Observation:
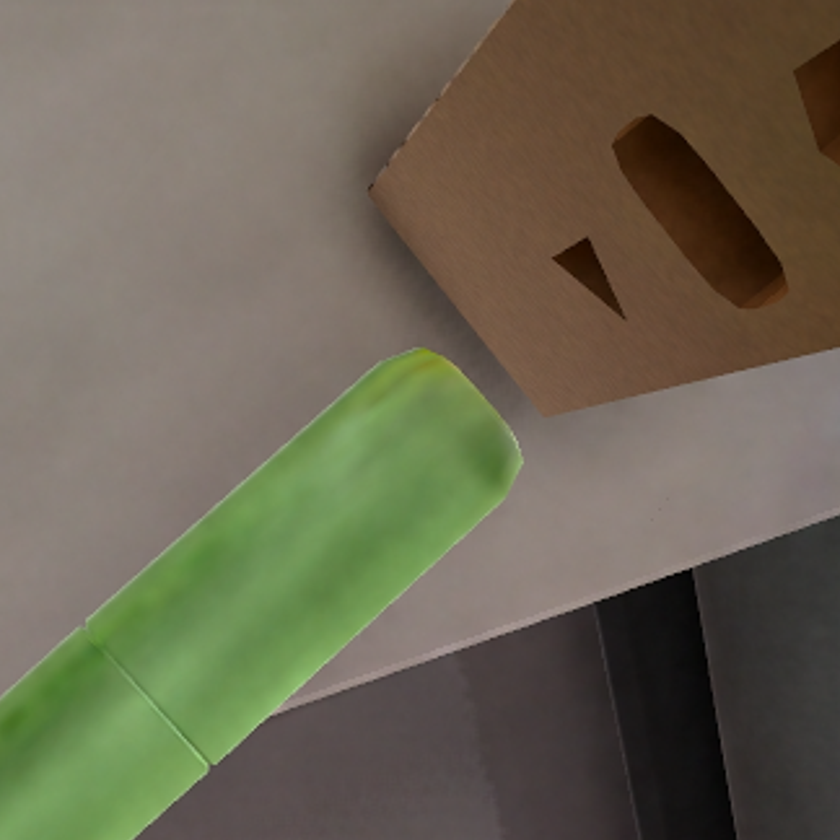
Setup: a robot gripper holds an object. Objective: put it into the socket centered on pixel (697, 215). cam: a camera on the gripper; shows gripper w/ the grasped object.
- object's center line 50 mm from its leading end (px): (38, 792)
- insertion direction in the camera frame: [0.77, -0.63, -0.05]
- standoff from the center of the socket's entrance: 2.05 cm
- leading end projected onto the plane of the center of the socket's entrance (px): (661, 247)
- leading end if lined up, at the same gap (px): (492, 382)
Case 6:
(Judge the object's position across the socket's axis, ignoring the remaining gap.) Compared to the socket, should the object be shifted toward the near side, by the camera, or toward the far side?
Toward the near side, 8.7 mm.
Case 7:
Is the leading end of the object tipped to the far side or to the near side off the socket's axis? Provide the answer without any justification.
far side
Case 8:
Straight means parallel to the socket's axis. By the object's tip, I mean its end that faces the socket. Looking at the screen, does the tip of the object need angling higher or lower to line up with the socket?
Lower
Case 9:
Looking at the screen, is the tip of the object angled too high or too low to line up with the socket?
Too high
